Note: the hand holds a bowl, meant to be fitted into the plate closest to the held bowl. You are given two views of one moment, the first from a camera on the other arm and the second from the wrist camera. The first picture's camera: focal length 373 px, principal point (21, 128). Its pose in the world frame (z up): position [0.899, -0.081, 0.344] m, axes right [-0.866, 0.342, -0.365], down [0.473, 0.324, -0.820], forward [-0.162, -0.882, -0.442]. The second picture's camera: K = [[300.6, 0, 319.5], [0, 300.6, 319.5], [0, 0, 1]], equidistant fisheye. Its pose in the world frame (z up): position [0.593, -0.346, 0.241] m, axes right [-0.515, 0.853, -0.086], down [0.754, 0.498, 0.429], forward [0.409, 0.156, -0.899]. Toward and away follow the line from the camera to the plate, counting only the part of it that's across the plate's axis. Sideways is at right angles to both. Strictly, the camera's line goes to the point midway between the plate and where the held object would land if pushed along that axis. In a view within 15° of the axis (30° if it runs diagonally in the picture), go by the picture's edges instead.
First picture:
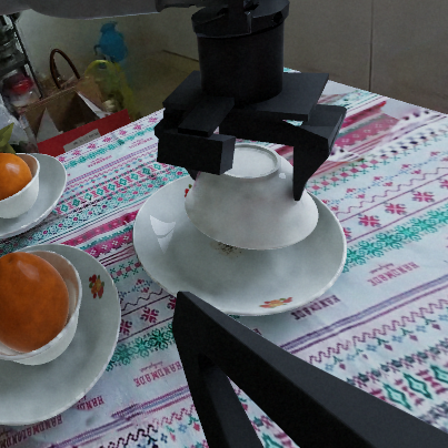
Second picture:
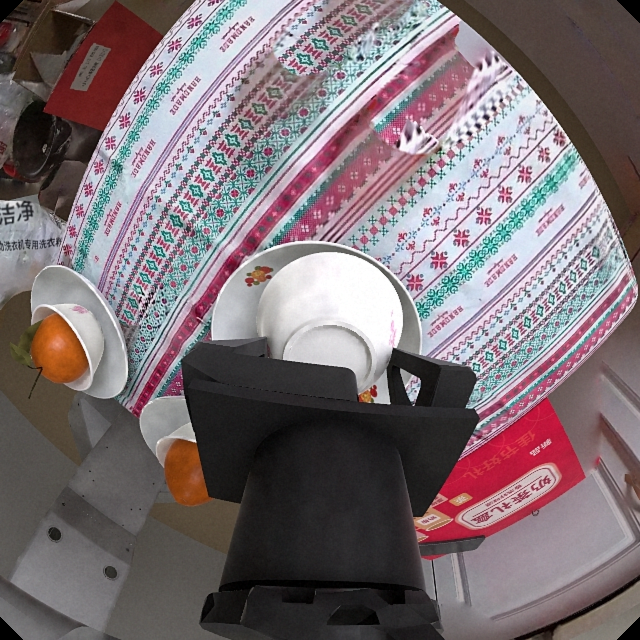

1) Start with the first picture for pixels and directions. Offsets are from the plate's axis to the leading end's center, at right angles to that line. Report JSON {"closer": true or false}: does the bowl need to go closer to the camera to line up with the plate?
{"closer": true}
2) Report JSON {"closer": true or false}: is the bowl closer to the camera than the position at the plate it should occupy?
{"closer": false}
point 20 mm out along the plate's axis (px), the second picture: (310, 364)
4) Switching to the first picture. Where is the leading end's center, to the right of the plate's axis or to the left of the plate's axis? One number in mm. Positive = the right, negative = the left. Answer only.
20.7
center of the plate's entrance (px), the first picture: (225, 227)
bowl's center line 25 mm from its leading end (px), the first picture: (245, 186)
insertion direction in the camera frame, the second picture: [0.09, -0.43, 0.90]
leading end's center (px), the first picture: (246, 206)
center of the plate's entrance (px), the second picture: (313, 351)
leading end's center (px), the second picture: (329, 325)
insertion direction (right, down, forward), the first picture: [0.36, 0.82, 0.44]
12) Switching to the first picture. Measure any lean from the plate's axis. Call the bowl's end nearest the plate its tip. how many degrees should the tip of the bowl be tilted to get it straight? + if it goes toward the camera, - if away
-2.4°
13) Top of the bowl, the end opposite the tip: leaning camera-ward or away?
Away
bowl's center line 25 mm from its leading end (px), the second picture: (329, 339)
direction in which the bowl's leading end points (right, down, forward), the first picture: [0.29, 0.85, 0.44]
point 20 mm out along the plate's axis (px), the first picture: (222, 213)
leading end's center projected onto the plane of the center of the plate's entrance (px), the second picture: (330, 321)
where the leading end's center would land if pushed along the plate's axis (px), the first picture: (246, 211)
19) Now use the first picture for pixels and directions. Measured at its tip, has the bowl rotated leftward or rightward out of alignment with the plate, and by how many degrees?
Leftward, 4.2°
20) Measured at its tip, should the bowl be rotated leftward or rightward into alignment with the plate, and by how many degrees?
Rightward, 4.2°
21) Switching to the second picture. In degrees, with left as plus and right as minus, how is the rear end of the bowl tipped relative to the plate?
-2.8°
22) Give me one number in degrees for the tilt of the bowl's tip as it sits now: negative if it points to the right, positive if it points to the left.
+2.8°
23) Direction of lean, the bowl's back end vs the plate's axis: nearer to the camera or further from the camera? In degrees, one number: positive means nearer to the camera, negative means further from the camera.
3.9
